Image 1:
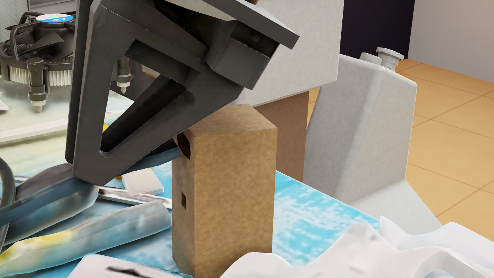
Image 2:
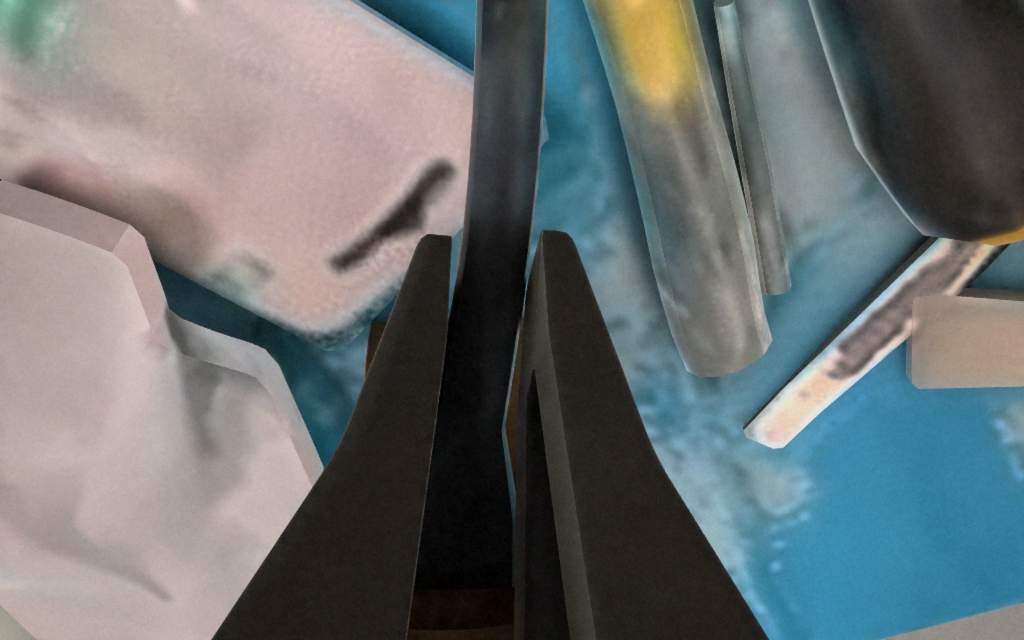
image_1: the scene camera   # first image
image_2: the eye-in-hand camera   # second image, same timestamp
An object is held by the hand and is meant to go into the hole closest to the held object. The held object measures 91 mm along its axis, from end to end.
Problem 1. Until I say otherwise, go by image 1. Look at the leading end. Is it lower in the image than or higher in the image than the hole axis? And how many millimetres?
lower, 0.2 mm
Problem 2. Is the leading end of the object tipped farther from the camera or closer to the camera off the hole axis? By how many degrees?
closer, 12.8 deg
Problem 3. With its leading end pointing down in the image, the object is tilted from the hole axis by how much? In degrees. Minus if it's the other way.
-16.2
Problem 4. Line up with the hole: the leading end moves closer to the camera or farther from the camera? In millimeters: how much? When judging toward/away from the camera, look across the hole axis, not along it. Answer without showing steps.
farther, 0.4 mm
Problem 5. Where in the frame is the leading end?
(176, 145)
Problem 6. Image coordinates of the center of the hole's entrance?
(183, 144)
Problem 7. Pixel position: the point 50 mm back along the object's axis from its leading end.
(71, 189)
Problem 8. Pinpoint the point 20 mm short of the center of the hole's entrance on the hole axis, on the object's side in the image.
(140, 149)
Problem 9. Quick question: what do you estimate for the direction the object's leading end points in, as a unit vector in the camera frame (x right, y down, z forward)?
[0.91, -0.39, 0.13]
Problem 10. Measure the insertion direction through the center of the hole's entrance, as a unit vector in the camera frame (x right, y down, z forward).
[0.93, -0.11, 0.35]
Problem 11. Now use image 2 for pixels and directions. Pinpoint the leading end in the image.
(452, 581)
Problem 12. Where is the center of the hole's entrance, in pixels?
(456, 600)
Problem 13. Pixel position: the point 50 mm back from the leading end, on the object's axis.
(479, 193)
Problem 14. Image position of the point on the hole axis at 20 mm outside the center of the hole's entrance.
(452, 483)
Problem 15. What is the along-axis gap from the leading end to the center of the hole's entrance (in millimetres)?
3.5 mm
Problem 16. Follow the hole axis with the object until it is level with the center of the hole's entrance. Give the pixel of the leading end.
(453, 600)
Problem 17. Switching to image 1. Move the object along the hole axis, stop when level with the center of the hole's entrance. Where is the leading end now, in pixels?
(183, 144)
